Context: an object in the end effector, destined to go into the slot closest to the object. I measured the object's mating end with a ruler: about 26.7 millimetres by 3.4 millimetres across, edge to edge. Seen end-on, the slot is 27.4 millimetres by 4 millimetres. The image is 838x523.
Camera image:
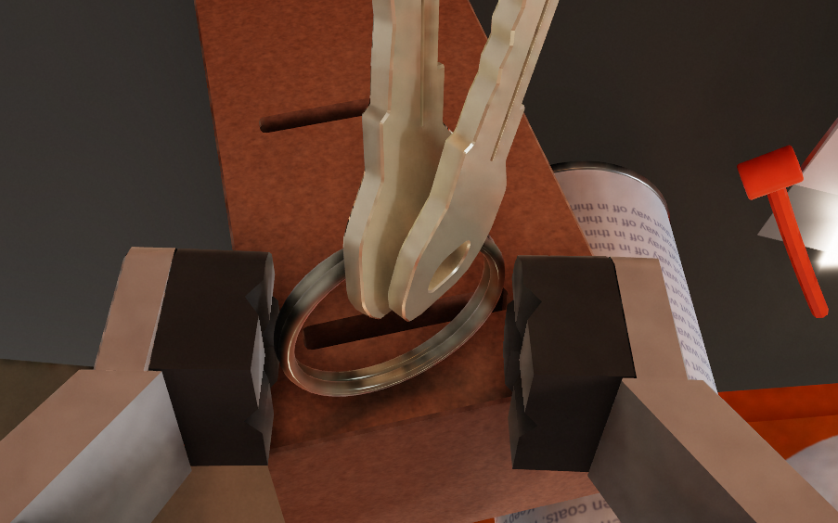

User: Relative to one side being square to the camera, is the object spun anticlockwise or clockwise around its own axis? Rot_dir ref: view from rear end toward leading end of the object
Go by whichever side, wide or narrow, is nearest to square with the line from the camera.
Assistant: Anticlockwise

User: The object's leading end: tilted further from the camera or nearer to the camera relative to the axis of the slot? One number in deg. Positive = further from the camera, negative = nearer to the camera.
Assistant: 1

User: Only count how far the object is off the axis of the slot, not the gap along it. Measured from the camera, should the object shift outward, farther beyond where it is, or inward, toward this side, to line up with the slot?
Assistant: Outward

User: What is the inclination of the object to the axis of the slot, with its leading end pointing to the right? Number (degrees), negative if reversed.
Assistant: -6

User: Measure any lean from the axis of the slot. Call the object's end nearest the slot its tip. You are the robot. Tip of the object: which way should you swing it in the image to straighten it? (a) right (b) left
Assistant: a

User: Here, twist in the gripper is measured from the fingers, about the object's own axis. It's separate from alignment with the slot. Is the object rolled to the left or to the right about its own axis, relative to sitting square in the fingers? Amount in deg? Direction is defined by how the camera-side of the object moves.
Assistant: 25° right

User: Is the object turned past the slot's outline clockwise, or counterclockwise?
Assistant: counterclockwise

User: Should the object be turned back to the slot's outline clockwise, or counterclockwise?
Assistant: clockwise
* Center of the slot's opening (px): (407, 317)
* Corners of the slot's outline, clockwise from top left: (300, 326), (504, 285), (513, 308), (305, 351)
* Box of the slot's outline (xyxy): [300, 285, 513, 351]
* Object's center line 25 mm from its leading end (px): (398, 239)
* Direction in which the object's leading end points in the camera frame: [-0.06, 0.62, 0.78]
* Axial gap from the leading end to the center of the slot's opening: 2.0 mm
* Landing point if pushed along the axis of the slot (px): (386, 387)
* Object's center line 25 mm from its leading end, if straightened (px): (373, 237)
